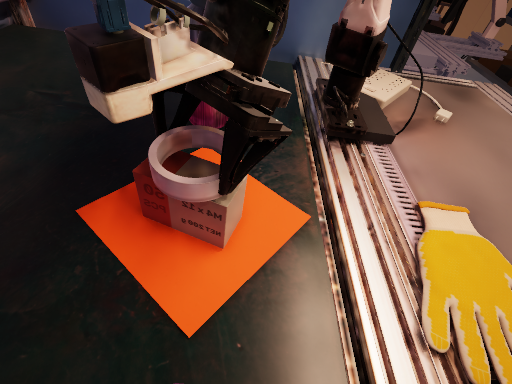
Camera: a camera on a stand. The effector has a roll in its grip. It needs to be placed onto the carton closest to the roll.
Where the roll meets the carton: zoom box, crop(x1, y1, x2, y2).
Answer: crop(90, 80, 290, 280)
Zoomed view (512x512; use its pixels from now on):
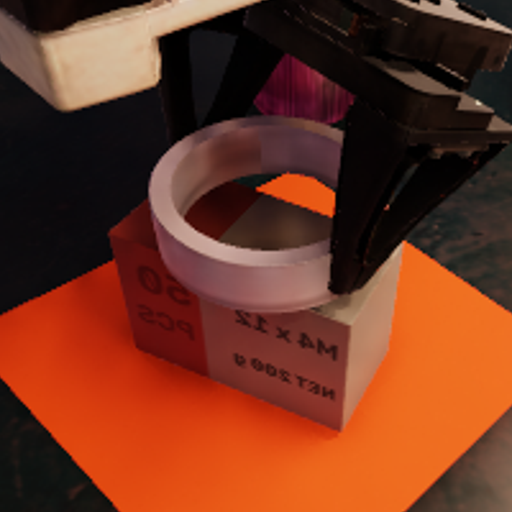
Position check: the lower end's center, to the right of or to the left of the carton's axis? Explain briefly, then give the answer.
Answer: Lower end at [274, 230], carton at [260, 236]
Gap along the axis ≈ 5.8 mm
Pushed straight on, it lands at [274, 241]
Its miss has a component of 14.2 px right
Scale that way ≈ 2.56 px/mm
Offset = 14.2 / 2.56 = 5.5 mm
So: Right
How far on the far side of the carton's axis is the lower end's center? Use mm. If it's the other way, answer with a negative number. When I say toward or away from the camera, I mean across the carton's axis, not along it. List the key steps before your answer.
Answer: Lower end at [274, 230], carton at [260, 236]
Gap along the axis ≈ 5.8 mm
Pushed straight on, it lands at [274, 241]
Its miss has a component of 4.6 px to the near side
Scale that way ≈ 1.67 px/mm
Offset = 4.6 / 1.67 = 2.8 mm
So: -2.8
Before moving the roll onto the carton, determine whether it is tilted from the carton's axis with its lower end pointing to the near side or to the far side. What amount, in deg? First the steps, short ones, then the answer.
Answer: Lower end at [274, 230]
20 mm back along its center line: [272, 190]
If it were straight, that would be at [274, 189]
The difference has a component of 1.0 px to the near side
At about 1.66 px/mm, that's 1.0 / 1.66 = 0.6 mm
Its top leans asin(0.6 / 20) = 2° that way, so its lower end points to the far side
So: Far side, 2°
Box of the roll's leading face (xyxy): [158, 162, 384, 313]
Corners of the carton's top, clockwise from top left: [105, 231], [185, 162], [405, 241], [351, 326]
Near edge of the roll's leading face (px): [278, 313]
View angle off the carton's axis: 48°
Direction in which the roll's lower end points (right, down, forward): [-0.11, 0.68, 0.73]
